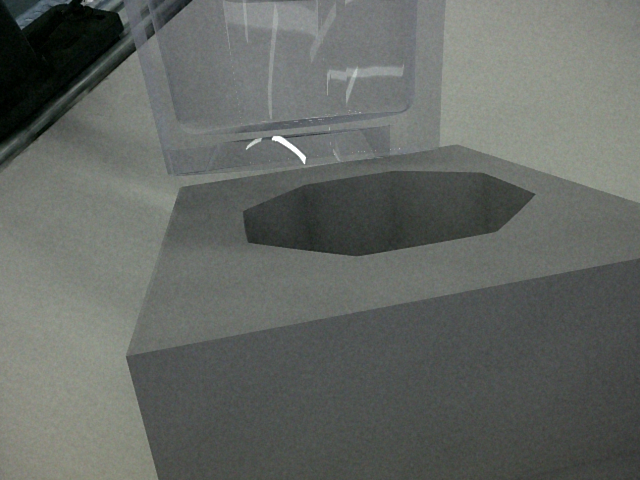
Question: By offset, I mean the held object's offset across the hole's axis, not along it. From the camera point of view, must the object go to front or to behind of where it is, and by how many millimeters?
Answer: To behind, 6 mm
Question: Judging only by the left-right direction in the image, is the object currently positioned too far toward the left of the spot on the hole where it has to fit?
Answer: Yes
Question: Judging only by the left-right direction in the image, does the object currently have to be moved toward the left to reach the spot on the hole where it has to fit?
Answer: No
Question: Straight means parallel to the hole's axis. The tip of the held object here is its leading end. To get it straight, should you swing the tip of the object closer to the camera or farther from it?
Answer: farther
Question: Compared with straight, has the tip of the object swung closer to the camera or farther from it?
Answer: closer
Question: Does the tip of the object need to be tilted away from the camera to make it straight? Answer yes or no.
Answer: yes
